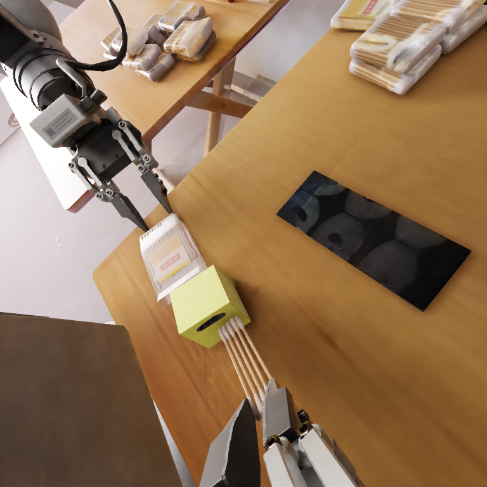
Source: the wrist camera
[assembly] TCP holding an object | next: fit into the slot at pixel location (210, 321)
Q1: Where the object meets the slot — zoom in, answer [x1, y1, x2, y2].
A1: [140, 260, 290, 410]
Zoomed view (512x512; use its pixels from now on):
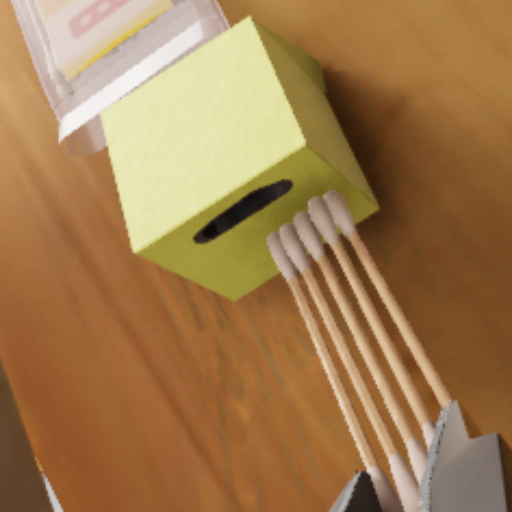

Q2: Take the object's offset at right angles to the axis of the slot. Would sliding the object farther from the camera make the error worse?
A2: Yes

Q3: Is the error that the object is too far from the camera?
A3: Yes

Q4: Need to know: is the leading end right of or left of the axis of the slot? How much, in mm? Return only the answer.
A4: Right, 11.9 mm

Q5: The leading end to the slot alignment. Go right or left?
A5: Left

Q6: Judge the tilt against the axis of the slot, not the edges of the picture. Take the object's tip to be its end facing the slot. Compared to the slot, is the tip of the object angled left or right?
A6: Left.

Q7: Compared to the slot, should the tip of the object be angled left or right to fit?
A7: Right.

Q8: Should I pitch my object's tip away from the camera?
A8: No.
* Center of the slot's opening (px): (241, 210)
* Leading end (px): (299, 211)
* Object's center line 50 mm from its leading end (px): (395, 410)
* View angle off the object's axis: 51°
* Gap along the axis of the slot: 3.0 mm
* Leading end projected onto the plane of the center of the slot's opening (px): (294, 200)
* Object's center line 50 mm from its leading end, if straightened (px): (390, 435)
